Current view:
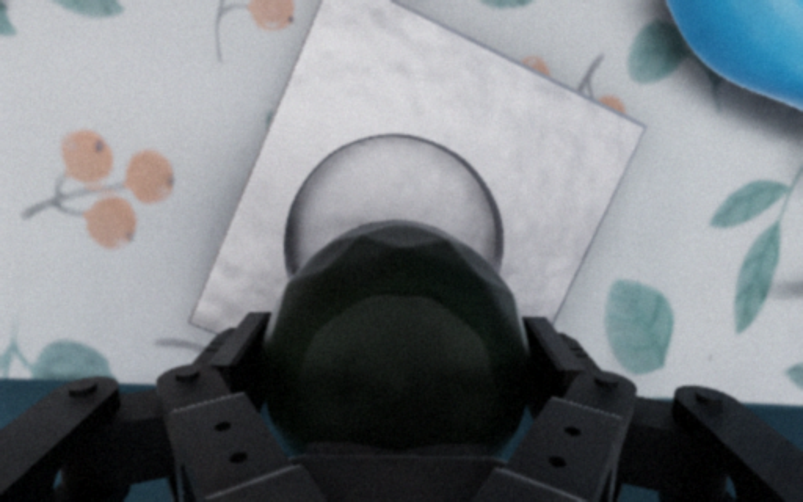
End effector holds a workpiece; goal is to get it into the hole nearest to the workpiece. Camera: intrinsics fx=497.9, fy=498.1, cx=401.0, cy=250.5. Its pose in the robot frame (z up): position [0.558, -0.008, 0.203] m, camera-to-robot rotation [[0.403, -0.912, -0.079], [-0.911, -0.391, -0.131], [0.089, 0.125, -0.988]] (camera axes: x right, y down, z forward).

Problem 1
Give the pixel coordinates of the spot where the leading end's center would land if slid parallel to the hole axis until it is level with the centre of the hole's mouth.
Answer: x=395, y=324
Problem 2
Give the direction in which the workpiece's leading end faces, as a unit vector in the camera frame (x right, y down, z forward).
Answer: [-0.01, -0.05, 1.00]
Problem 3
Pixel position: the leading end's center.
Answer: x=396, y=329
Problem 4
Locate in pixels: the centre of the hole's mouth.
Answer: x=395, y=246
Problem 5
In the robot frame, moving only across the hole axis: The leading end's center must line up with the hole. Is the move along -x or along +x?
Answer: +x
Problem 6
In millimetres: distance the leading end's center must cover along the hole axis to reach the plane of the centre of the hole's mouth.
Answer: Unclear from nearly end-on: probably 0 to 15 mm. A look from the side would help.
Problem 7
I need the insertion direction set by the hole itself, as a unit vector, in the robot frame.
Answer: [0.00, 0.00, -1.00]
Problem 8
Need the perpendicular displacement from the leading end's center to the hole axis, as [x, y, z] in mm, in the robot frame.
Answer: [26.5, 11.7, 0.0]
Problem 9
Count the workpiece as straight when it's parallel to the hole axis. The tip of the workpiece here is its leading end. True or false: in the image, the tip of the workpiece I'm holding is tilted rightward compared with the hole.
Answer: True
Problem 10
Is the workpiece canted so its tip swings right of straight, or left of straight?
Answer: Right
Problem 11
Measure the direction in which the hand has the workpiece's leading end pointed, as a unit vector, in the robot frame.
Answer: [-0.04, -0.10, -0.99]
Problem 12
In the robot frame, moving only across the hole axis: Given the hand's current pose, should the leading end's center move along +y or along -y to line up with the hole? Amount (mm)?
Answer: 11.7 mm +y
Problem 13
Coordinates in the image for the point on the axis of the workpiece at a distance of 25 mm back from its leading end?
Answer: x=396, y=345
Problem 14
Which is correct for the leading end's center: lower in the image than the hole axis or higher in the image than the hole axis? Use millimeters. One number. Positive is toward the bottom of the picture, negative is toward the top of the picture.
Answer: +29.0
